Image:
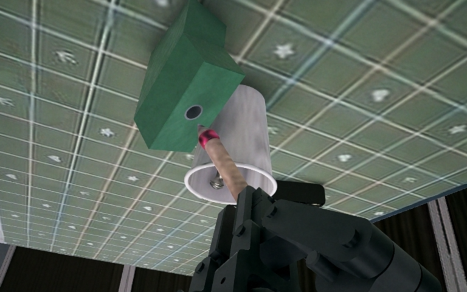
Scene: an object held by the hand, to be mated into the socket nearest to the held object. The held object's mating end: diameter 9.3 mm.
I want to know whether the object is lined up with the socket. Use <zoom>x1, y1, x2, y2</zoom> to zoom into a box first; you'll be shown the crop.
<zoom>150, 80, 250, 180</zoom>
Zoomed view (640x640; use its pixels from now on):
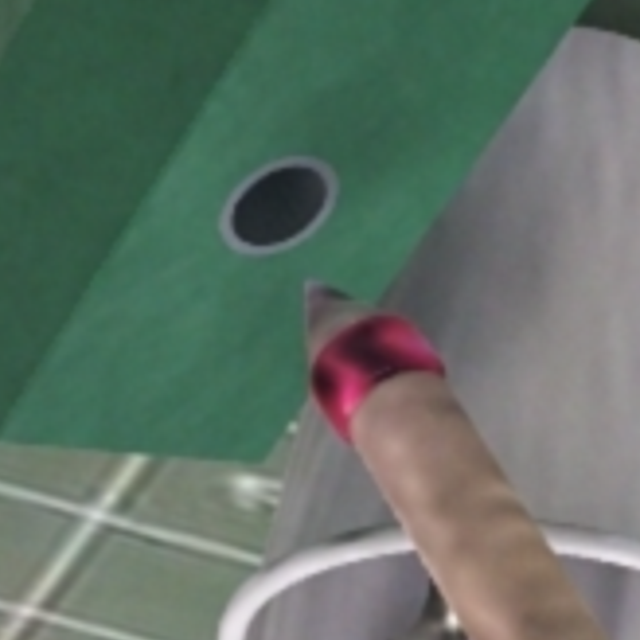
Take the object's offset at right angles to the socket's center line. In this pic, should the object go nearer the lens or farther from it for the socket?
Nearer
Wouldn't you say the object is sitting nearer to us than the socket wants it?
No
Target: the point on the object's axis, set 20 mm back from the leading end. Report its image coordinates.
(397, 422)
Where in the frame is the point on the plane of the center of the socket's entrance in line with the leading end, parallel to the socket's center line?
(278, 234)
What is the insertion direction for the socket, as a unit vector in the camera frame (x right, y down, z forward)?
[-0.48, -0.70, 0.53]
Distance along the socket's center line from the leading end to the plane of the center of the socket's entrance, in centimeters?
0.70 cm
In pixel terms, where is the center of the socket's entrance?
(279, 206)
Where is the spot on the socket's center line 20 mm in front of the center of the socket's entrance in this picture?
(368, 343)
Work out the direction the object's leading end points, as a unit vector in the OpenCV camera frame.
[-0.47, -0.70, 0.53]
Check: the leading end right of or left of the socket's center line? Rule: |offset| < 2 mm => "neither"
neither
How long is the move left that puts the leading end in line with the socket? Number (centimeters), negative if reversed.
-0.16
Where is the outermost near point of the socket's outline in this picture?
(261, 177)
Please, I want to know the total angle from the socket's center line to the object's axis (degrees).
0
